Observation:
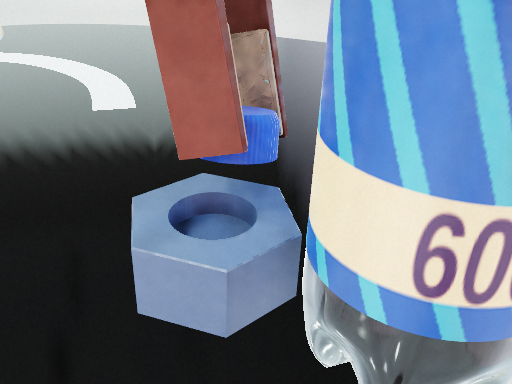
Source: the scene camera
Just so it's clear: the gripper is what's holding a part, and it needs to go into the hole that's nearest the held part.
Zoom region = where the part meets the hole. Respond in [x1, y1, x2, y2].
[130, 90, 360, 320]
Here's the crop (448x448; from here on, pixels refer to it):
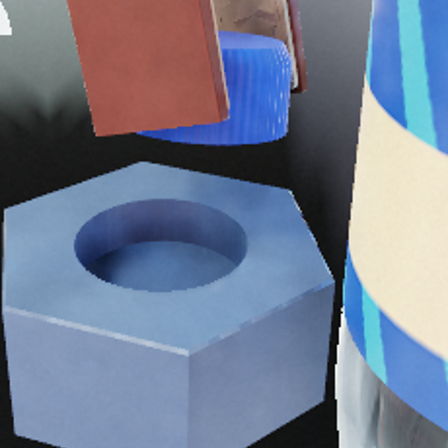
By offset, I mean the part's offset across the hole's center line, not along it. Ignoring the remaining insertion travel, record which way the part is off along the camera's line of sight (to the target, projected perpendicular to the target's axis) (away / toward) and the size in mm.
Away, 13.4 mm
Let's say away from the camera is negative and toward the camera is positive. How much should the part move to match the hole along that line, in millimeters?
+13.4 mm
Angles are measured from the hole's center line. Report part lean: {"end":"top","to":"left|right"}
{"end":"top","to":"right"}
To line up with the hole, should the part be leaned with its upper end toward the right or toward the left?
Its upper end should be leaned toward the left.
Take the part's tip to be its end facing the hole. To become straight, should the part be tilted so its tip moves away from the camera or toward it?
It should be tilted so its tip moves away from the camera.
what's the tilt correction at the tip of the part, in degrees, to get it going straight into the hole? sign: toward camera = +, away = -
-13.6°
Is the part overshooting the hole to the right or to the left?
right
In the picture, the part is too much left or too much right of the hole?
Too much right
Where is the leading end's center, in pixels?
(203, 125)
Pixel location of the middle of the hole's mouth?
(161, 241)
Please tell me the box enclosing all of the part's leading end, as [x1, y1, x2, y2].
[120, 109, 286, 145]
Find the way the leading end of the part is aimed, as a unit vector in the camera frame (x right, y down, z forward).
[-0.07, 0.96, 0.27]
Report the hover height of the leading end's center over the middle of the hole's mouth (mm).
16.7 mm
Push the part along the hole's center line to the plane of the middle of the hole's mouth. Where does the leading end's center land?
(202, 204)
